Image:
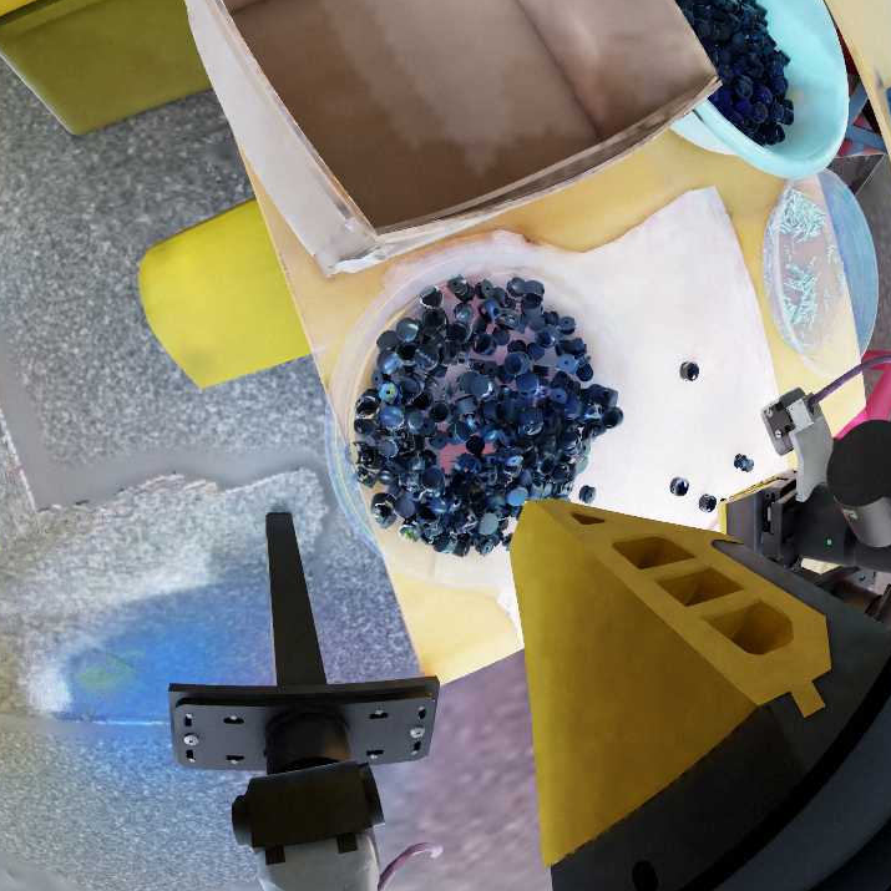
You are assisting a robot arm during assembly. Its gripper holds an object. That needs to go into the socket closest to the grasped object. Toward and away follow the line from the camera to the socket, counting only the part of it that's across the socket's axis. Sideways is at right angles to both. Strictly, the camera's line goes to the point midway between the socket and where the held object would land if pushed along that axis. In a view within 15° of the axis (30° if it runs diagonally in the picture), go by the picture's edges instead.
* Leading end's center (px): (721, 505)
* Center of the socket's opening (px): (711, 504)
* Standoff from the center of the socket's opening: 15.3 mm
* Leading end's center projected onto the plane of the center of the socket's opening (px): (710, 501)
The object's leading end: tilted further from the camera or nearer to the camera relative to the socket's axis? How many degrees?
Unclear from this view: probably between 22.0 degrees nearer and 8.0 degrees further. I'd look again from closer, or from another side.
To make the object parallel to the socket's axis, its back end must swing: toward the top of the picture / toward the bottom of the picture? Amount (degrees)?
Unclear from this view: somewhere between 5.0 degrees up and 25.0 degrees down. I'd look again from closer, or from another side.
